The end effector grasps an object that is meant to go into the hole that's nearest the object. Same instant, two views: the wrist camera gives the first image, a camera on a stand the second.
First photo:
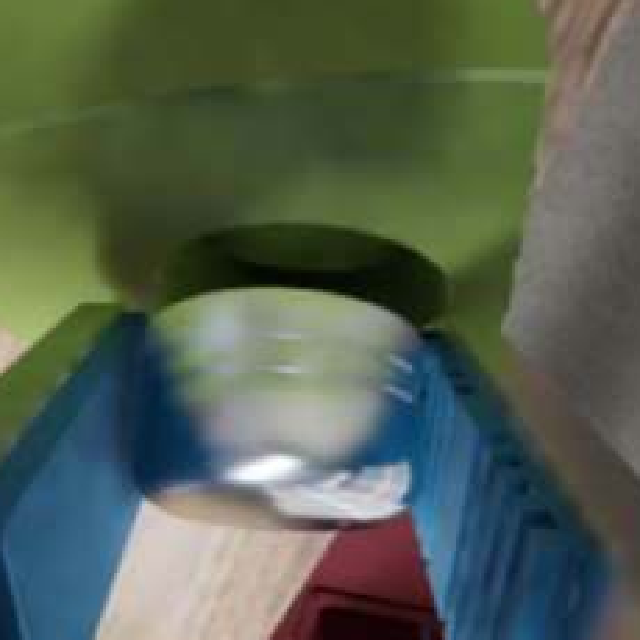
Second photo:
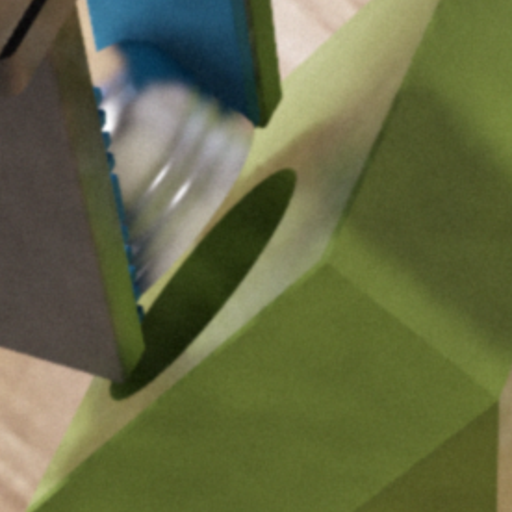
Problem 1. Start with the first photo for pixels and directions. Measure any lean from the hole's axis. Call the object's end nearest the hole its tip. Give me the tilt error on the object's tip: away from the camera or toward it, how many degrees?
Away from the camera, 3°
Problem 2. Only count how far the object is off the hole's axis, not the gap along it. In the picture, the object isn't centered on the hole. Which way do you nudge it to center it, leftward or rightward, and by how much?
Rightward, 2.0 mm
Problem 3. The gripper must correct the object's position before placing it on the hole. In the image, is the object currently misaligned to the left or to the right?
To the left
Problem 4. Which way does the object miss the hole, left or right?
left
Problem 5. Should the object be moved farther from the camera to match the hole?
Yes
